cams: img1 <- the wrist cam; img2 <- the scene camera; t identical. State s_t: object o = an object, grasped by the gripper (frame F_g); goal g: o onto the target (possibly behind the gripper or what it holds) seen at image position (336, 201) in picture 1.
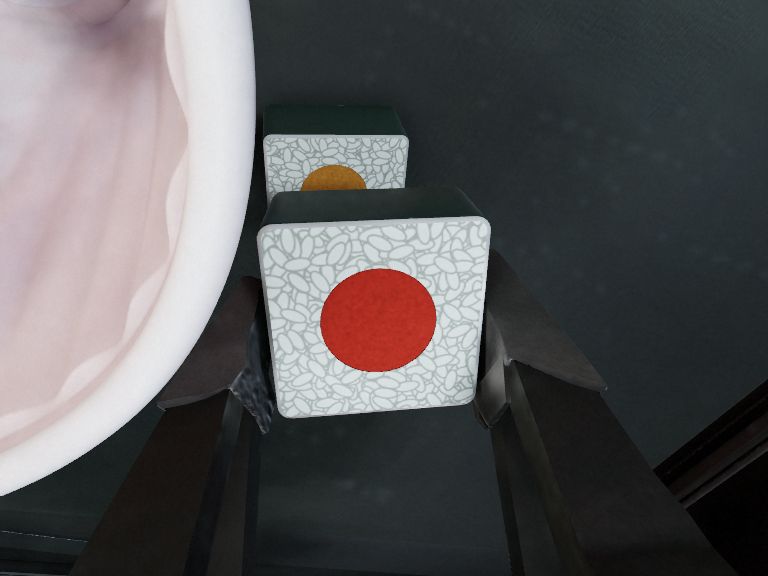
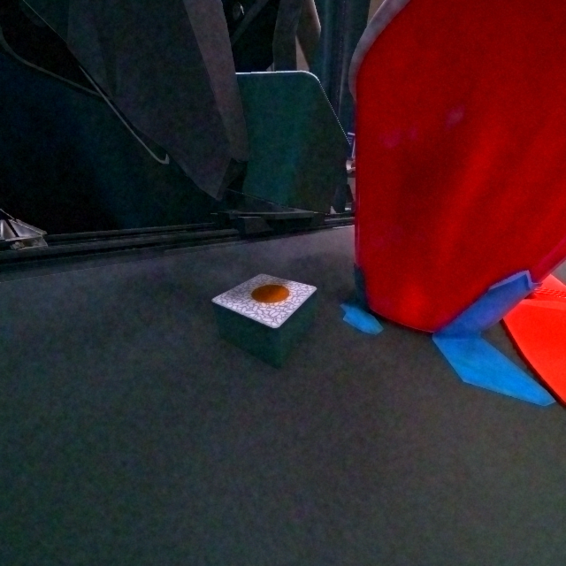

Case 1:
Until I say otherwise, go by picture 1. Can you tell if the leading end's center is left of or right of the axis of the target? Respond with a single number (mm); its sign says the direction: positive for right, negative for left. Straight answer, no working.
4.2
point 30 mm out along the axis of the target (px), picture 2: (261, 226)
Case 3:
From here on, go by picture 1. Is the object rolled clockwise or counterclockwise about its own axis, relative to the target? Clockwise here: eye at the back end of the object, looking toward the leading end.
counterclockwise
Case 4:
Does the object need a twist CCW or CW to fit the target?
It needs a 3.0° twist CW.
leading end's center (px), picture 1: (371, 276)
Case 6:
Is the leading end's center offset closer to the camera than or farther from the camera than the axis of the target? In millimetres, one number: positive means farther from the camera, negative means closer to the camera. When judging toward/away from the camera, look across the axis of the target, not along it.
-4.4
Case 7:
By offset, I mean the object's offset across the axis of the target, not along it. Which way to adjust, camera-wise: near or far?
Far.
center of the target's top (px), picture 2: (266, 292)
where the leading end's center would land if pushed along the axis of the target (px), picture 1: (349, 184)
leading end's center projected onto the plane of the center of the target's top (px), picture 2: (271, 298)
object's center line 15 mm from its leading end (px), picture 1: (374, 308)
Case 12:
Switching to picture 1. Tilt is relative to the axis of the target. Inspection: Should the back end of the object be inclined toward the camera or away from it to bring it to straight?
The back end should be inclined 15.9° away from the camera.
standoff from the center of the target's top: 40.0 mm
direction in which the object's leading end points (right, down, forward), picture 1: [-0.07, -0.40, 0.91]
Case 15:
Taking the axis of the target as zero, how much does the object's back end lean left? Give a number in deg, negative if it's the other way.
3.0
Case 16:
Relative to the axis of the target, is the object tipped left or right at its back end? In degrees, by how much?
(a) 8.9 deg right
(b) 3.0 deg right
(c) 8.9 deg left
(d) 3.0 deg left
d
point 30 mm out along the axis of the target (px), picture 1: (349, 268)
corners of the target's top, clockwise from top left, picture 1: (261, 135), (411, 135), (398, 256), (270, 261)
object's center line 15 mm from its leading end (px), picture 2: (274, 143)
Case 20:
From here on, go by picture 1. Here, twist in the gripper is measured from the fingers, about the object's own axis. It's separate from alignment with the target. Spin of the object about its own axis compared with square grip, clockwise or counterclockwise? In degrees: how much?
1.0 deg clockwise
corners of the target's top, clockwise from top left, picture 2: (208, 299), (261, 272), (318, 286), (276, 328)
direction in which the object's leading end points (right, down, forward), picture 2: [-0.25, 0.85, 0.46]
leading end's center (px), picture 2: (264, 197)
